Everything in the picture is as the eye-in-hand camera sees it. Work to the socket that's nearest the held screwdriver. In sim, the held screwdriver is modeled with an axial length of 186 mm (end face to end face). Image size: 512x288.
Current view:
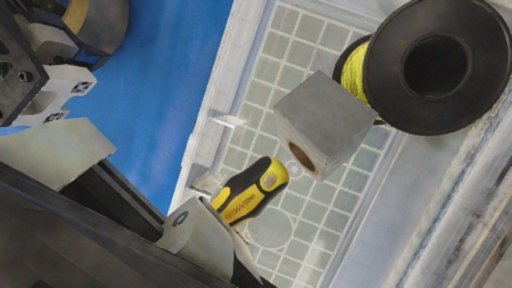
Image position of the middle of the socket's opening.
(301, 157)
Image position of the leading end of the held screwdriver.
(282, 164)
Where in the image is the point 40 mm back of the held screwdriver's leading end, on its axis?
(232, 206)
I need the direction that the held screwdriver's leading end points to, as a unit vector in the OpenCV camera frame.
[0.77, -0.62, 0.13]
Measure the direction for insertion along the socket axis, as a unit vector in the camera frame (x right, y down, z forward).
[0.77, -0.62, 0.14]
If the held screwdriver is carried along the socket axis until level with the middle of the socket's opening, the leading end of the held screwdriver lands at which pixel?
(301, 149)
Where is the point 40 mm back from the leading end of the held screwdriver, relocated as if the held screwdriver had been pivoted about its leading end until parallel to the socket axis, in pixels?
(233, 206)
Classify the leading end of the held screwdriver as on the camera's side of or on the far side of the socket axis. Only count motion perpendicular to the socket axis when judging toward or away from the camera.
camera's side
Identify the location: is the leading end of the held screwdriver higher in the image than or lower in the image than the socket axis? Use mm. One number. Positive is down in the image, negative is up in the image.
-4.0
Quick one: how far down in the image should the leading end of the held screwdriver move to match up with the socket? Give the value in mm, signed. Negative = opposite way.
+4.0
